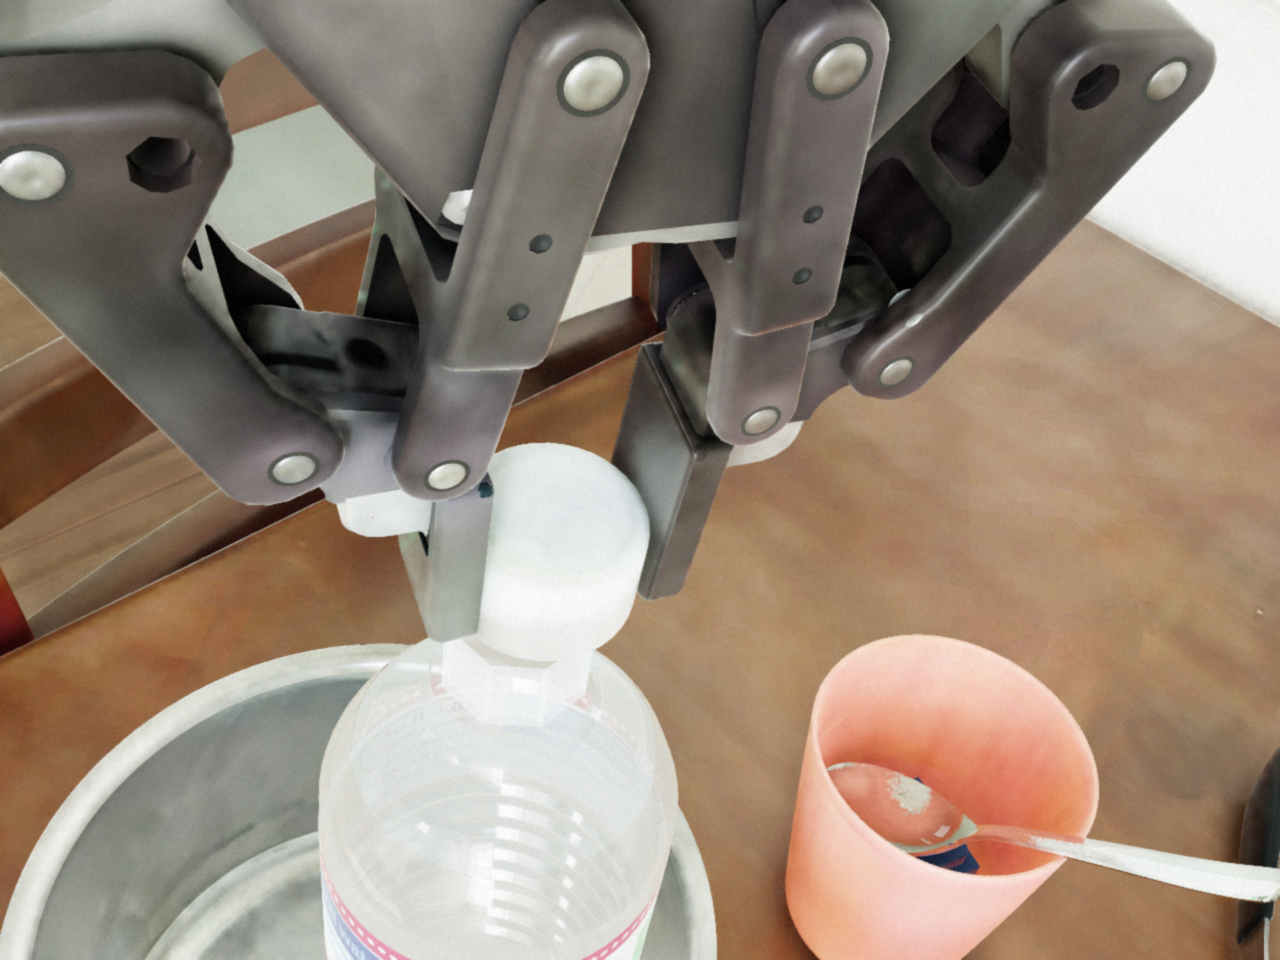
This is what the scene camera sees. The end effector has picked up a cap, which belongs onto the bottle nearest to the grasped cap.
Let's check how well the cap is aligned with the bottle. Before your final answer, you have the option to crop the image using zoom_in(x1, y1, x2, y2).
zoom_in(360, 490, 710, 840)
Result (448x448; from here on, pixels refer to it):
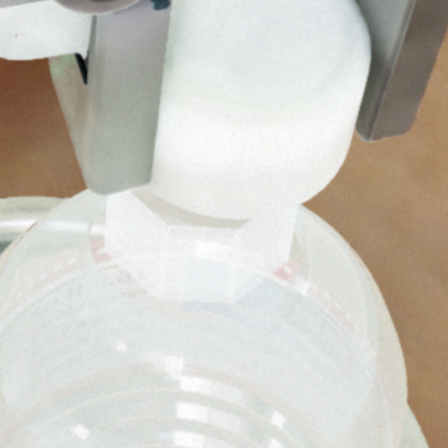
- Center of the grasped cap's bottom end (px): x=230, y=115
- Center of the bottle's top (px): x=205, y=161
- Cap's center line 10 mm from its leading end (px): x=240, y=66
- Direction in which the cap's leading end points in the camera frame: [-0.17, 0.63, 0.75]
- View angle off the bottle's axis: 40.4°
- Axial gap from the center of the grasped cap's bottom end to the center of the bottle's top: 5 mm
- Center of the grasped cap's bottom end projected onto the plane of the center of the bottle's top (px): x=227, y=139
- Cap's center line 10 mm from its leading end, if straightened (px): x=237, y=58
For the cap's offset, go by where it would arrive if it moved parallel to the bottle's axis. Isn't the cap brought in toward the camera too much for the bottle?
No
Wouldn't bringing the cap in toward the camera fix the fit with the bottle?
Yes
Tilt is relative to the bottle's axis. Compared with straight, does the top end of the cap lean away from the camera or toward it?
toward
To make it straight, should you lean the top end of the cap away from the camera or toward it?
away
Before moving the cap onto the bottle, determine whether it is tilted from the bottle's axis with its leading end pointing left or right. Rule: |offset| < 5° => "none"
none
